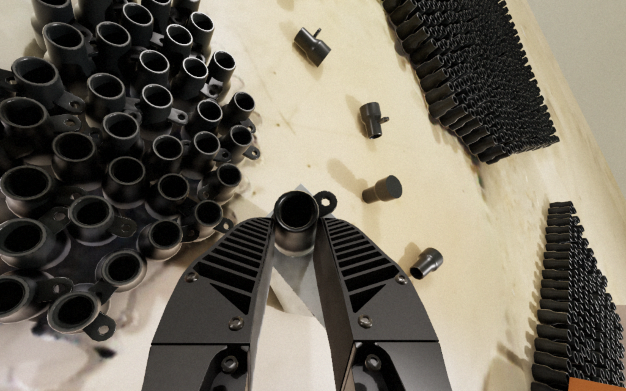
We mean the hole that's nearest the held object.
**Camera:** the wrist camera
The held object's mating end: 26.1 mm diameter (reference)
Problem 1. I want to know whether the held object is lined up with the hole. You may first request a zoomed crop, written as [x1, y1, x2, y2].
[220, 170, 360, 310]
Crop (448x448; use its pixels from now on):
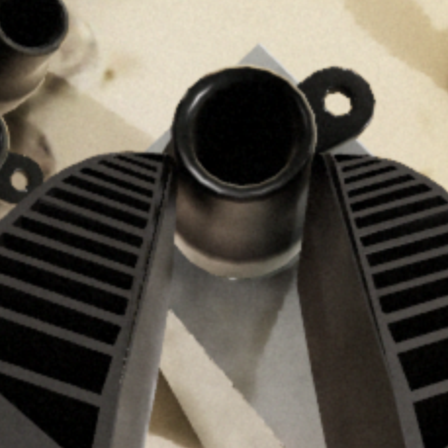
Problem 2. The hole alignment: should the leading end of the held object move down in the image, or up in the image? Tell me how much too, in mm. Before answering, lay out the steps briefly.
Leading end at (240, 200), hole at (247, 200)
Gap along the axis ≈ 4.1 mm
Pushed straight in, it lands at (246, 204)
Its miss has a component of 3.6 px down in the image
Scale that way ≈ 5.7 px/mm
Offset = 3.6 / 5.7 = 0.6 mm
Answer: up, 0.6 mm
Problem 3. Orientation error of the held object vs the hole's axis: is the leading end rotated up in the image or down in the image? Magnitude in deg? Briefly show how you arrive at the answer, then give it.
Leading end at (240, 200)
30 mm back along its center line: (243, 154)
If it were straight, that would be at (190, 167)
The difference has a component of 12.6 px up in the image
At about 7.13 px/mm, that's 12.6 / 7.13 = 1.8 mm
Its rear end leans asin(1.8 / 30) = 3° that way, so its leading end points down in the image
Answer: down, 3°
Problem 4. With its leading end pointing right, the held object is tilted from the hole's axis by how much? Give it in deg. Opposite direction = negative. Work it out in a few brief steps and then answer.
Leading end at (240, 200)
30 mm back along its center line: (243, 154)
If it were straight, that would be at (190, 167)
The difference has a component of 50.5 px right
At about 7.03 px/mm, that's 50.5 / 7.03 = 7.2 mm
Its rear end leans asin(7.2 / 30) = 14° that way, so its leading end points left
Answer: -14
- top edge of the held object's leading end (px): (242, 126)
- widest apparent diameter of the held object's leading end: 155 px
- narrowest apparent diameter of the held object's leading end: 151 px
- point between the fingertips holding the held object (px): (240, 212)
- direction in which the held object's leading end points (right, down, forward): [-0.07, 0.34, 0.94]
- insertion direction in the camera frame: [0.17, 0.28, 0.94]
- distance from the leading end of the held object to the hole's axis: 0.7 mm
